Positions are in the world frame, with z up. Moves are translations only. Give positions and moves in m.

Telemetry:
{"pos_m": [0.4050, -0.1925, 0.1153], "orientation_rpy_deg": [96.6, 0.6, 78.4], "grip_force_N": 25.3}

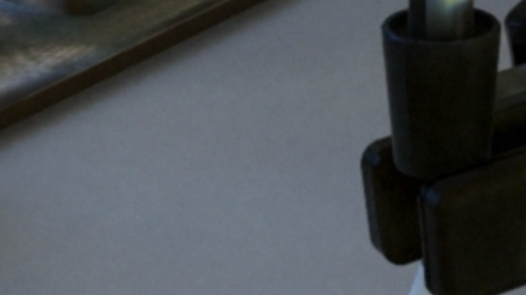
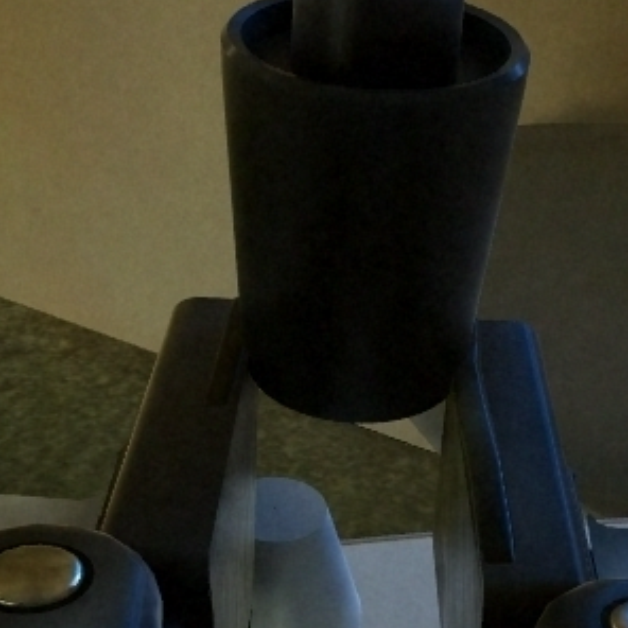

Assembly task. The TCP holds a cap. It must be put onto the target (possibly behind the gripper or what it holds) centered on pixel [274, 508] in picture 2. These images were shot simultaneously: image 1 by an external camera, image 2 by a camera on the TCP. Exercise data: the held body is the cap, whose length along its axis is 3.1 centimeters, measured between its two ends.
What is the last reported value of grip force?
25.3 N
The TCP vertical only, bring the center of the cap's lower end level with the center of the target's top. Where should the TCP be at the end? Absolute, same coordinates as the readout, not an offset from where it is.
[0.4050, -0.1925, 0.1003]
